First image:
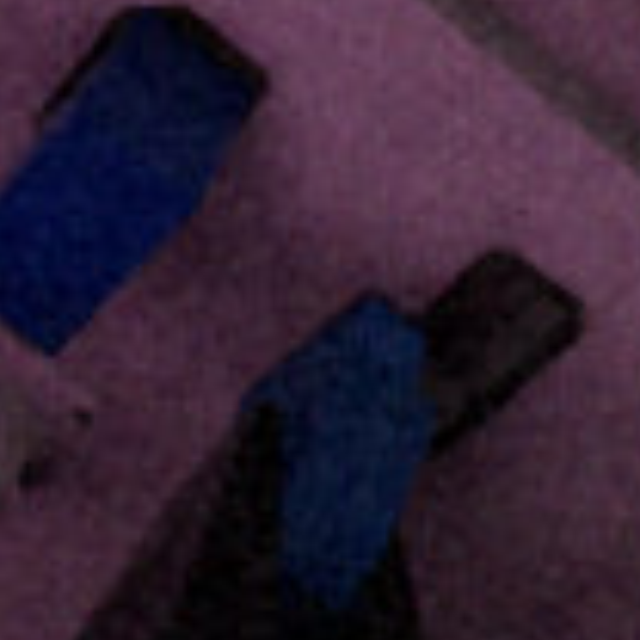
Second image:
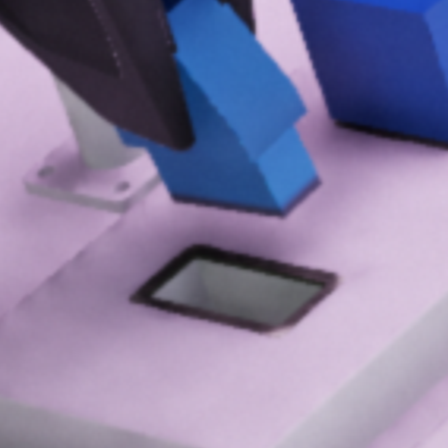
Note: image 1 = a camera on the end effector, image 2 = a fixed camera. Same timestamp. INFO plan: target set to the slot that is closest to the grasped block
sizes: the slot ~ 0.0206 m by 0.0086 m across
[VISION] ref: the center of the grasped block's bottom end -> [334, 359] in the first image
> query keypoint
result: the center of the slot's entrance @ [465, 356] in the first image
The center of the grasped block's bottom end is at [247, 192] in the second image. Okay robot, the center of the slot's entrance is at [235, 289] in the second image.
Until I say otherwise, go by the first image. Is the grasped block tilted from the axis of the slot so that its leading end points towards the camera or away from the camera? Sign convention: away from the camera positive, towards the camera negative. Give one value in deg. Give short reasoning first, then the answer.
Leading end at [334, 359]
20 mm back along its center line: [283, 546]
If it were straight, that would be at [284, 525]
The difference has a component of 21.6 px away from the camera
At about 9.63 px/mm, that's 21.6 / 9.63 = 2.2 mm
Its back end leans asin(2.2 / 20) = 6° that way, so its leading end points towards the camera
Final answer: -6
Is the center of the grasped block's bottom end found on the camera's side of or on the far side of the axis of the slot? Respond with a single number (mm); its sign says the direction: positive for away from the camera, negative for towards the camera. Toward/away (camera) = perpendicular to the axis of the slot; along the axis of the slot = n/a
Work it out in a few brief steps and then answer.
The first image: leading end at [334, 359], slot at [465, 356]
The second image: leading end at [247, 192], slot at [235, 289]
Let g be the gap along the axis, d the offset away from the first image's camera, and s the offset to the right in the first image
s ≈ -11.2 mm
In the first image it looks 2.6 mm out along the axis: 0.63 g + 0.78 d + 0.05 s = 2.6
In the second image it looks 4.8 mm across the axis (right is positive): -0.91 d - 0.42 s = 4.8
Solving: g = 5.1 mm, d = -0.1 mm
Final answer: -0.1
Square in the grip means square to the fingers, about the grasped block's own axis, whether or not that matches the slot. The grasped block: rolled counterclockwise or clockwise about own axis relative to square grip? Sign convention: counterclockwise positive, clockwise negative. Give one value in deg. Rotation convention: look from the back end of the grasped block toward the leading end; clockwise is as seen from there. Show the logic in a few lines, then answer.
Across its leading end, its midline runs from [306, 338] to [362, 380]
Square in the fingers, that would run from [305, 338] to [363, 379]
So it's rolled about 1° clockwise
Final answer: -1
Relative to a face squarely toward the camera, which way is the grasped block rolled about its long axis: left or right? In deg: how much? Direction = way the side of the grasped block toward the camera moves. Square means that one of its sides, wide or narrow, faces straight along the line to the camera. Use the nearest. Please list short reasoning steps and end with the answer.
Across its leading end, its midline runs from [306, 338] to [362, 380]
Square to the camera, that would run from [299, 349] to [370, 369]
So it's rolled about 28° right
Final answer: 28° right
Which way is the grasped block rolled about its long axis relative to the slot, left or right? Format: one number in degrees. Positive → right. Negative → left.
+2
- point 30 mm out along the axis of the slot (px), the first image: [415, 615]
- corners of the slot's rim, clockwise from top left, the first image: [359, 391], [502, 260], [576, 318], [430, 445]
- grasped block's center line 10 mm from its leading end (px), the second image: [210, 119]
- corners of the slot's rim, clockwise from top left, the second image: [143, 295], [193, 252], [329, 282], [278, 327]
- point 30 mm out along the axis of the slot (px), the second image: [151, 60]
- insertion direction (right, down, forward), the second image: [0.32, 0.82, 0.47]
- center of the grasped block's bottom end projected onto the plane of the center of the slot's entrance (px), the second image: [261, 231]
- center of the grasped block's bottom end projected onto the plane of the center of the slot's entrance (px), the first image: [345, 322]
